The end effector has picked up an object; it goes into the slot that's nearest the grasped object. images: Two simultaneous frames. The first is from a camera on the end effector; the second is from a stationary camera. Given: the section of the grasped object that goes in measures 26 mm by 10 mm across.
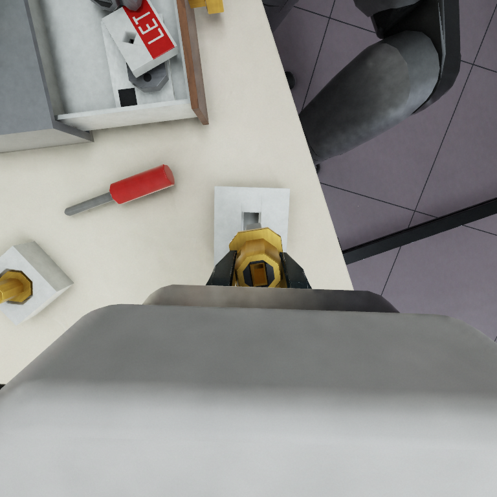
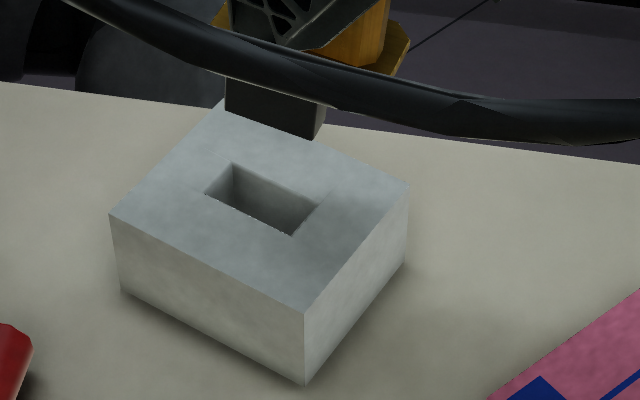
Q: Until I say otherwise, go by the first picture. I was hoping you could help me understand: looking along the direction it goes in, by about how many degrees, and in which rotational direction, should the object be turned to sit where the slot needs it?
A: 11° clockwise
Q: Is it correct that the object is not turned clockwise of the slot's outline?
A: Yes
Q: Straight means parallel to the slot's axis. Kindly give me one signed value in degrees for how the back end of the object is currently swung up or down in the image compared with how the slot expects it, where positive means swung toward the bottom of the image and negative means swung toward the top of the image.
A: +5°
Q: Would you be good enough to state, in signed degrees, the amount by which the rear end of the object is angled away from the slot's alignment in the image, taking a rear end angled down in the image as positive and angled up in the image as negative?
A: +5°
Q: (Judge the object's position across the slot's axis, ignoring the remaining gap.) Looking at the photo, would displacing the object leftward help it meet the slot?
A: Yes
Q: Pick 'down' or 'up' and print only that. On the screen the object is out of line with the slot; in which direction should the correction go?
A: up
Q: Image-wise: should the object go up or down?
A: Up
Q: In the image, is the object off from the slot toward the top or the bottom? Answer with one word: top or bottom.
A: bottom
